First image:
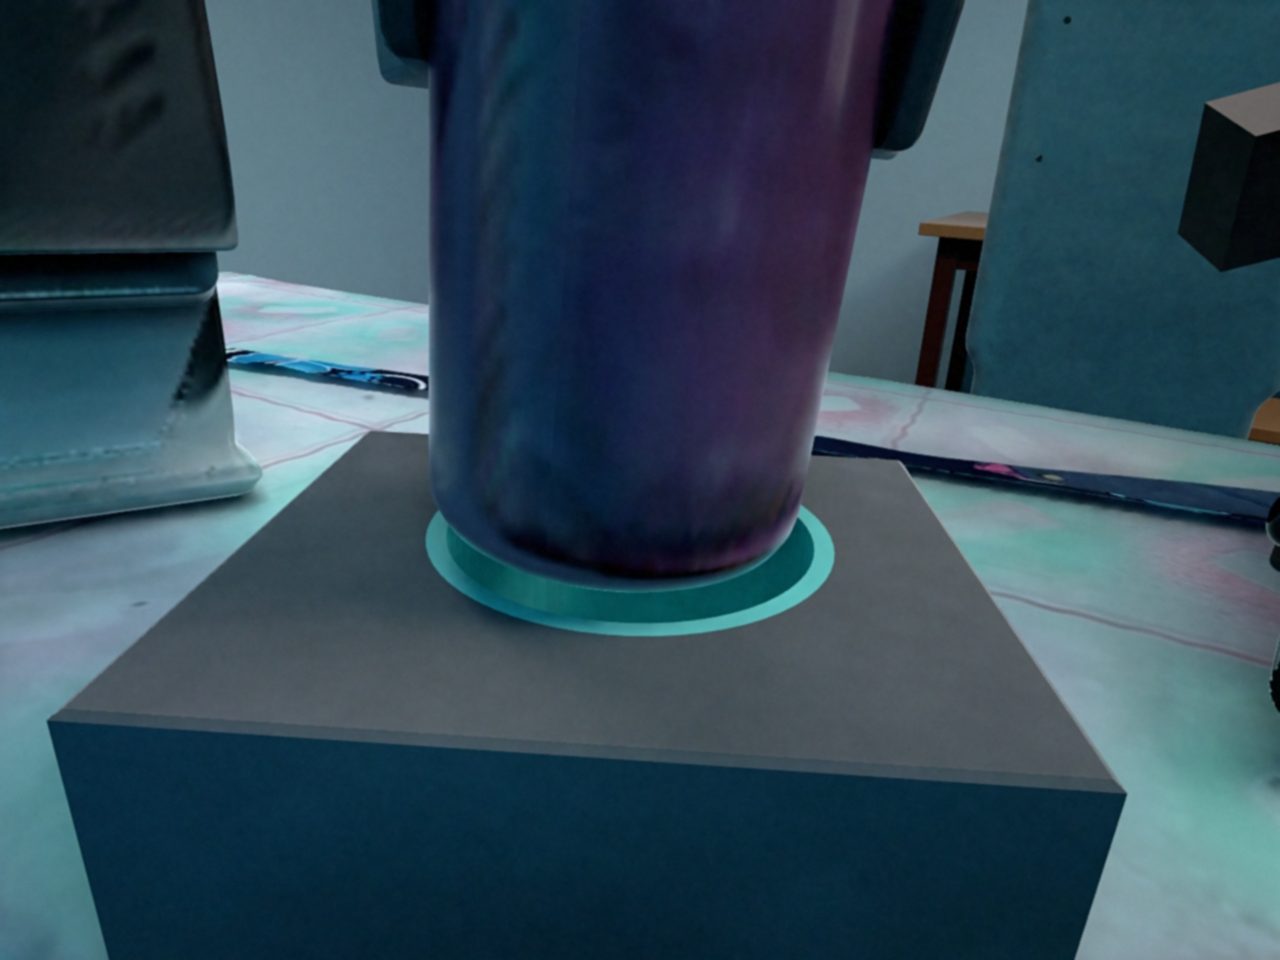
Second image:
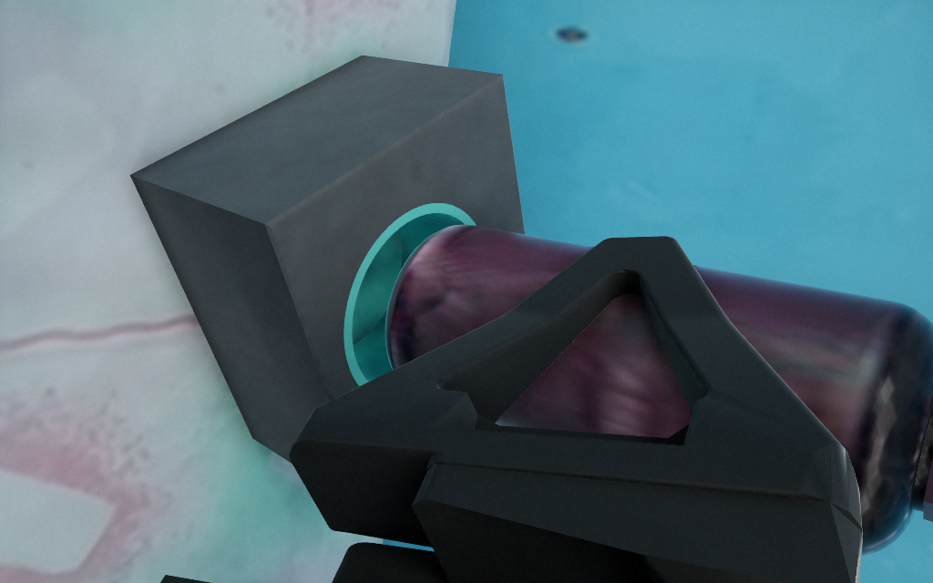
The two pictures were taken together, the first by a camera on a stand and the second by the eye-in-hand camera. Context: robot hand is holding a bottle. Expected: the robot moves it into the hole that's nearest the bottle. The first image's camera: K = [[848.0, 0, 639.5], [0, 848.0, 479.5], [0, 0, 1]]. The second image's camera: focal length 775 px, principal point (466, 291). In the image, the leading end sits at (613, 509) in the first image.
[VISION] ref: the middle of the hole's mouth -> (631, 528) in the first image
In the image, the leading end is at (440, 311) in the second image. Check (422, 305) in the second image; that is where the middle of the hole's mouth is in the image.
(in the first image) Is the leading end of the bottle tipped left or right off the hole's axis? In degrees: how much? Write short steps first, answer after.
Leading end at (613, 509)
50 mm back along its center line: (659, 57)
If it were straight, that would be at (627, 56)
The difference has a component of 31.5 px right
At about 10.04 px/mm, that's 31.5 / 10.04 = 3.1 mm
Its tail end leans asin(3.1 / 50) = 4° that way, so its leading end points left
=> 4 degrees left
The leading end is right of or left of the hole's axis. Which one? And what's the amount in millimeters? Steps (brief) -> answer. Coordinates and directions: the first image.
Leading end at (613, 509), hole at (631, 528)
Gap along the axis ≈ 3.4 mm
Pushed straight in, it lands at (612, 534)
Its miss has a component of 18.8 px left
Scale that way ≈ 7.98 px/mm
Offset = 18.8 / 7.98 = 2.4 mm
=> 2.4 mm left
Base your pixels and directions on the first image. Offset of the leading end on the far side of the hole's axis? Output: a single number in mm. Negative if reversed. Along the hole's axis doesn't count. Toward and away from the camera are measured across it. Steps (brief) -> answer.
The first image: leading end at (613, 509), hole at (631, 528)
The second image: leading end at (440, 311), hole at (422, 305)
Let g be the gap along the axis, d the offset away from the first image's camera, and s the offset to the right in the first image
s ≈ -2.4 mm
In the first image it looks 2.2 mm out along the axis: 0.91 g + 0.42 d + 0.01 s = 2.2
In the second image it looks -0.2 mm across the axis (down is positive): 0.78 d - 0.62 s = -0.2
Solving: g = 3.4 mm, d = -2.2 mm
=> -2.2
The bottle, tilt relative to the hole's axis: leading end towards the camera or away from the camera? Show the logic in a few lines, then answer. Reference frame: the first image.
Leading end at (613, 509)
50 mm back along its center line: (659, 57)
If it were straight, that would be at (627, 56)
The difference has a component of 2.7 px towards the camera
At about 0.96 px/mm, that's 2.7 / 0.96 = 2.8 mm
Its tail end leans asin(2.8 / 50) = 3° that way, so its leading end points away from the camera
=> Away
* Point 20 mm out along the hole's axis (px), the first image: (637, 374)
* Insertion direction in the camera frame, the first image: [-0.04, 0.93, 0.37]
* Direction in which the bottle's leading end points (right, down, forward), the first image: [-0.10, 0.90, 0.42]
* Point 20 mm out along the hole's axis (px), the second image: (486, 329)
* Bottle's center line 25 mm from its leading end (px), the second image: (524, 334)
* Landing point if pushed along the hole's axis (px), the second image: (430, 307)
